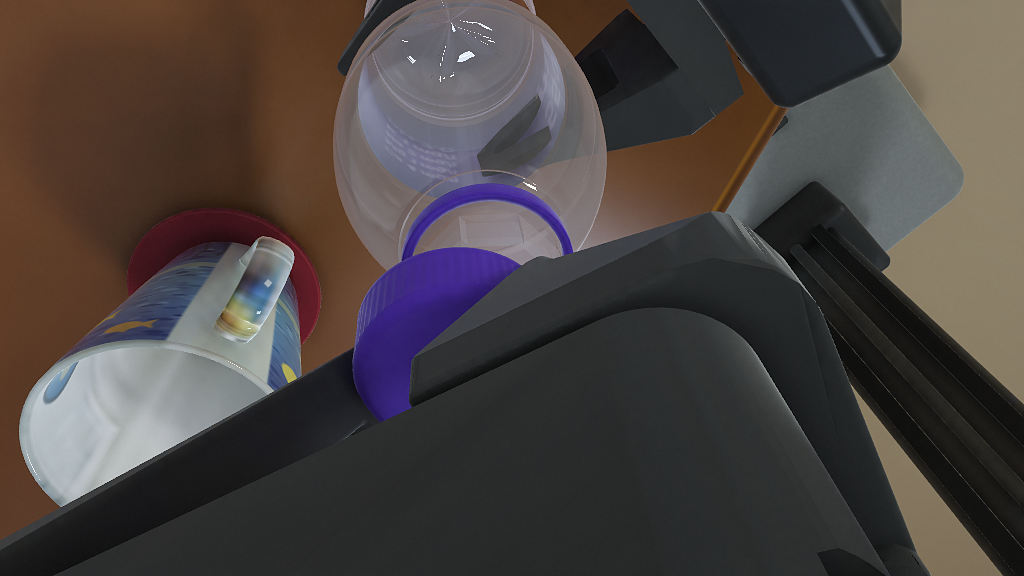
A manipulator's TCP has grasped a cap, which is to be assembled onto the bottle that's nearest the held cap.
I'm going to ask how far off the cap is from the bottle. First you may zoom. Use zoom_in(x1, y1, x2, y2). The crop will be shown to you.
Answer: zoom_in(330, 150, 680, 500)
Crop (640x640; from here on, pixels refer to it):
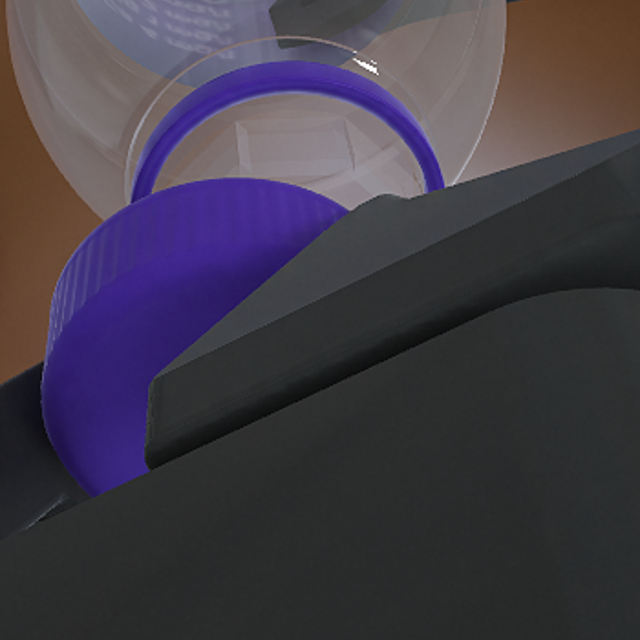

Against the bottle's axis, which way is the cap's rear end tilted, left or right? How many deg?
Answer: Right, 1°

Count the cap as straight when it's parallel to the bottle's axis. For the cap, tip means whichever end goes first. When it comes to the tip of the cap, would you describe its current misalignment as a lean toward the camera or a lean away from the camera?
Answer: Toward

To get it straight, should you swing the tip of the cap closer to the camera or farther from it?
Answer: farther

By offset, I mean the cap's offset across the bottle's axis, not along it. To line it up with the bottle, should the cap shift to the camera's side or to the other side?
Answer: the camera's side

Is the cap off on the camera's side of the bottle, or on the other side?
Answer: the other side

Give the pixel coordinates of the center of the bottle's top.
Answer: (298, 280)

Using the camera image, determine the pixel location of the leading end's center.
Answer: (229, 323)

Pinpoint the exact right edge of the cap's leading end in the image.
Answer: (404, 303)

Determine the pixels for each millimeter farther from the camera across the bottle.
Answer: 10.0

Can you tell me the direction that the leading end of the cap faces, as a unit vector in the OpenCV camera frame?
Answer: [-0.12, -0.59, 0.80]

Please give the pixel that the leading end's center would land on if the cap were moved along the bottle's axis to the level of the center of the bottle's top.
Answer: (228, 302)
